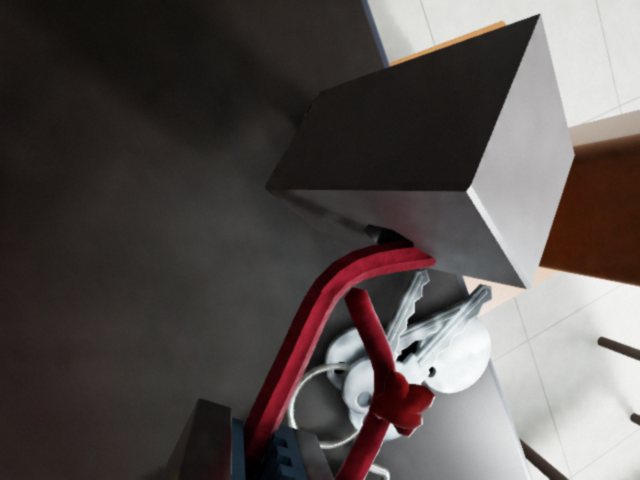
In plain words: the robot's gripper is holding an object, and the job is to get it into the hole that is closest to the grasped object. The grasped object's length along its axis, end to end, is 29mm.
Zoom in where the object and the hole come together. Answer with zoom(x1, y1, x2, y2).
zoom(80, 90, 470, 480)
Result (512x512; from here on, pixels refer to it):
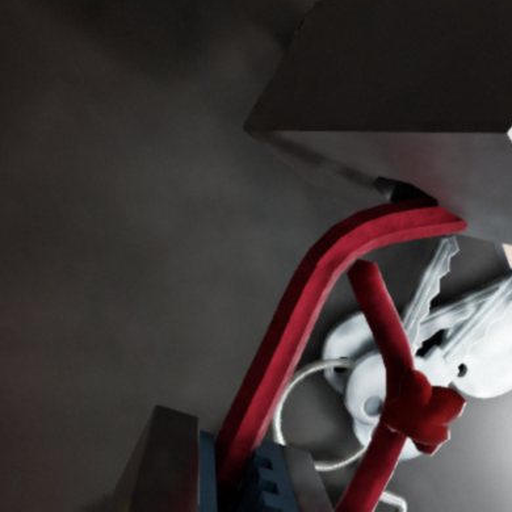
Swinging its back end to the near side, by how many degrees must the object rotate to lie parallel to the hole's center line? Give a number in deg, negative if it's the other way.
5
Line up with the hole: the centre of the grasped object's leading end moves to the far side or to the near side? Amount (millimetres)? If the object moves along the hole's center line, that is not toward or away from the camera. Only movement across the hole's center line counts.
Far side, 1 mm
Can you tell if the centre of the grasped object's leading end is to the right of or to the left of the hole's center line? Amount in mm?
Left, 7 mm
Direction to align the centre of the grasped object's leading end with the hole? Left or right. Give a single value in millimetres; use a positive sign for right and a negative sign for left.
7
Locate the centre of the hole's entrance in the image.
[405, 196]
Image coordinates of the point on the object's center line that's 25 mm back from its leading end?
[242, 428]
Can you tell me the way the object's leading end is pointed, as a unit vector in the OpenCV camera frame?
[0.43, -0.89, 0.14]
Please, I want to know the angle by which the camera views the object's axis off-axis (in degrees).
88°
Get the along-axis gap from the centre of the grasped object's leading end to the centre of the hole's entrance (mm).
12 mm
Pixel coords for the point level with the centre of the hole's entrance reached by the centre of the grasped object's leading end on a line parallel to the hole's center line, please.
[363, 175]
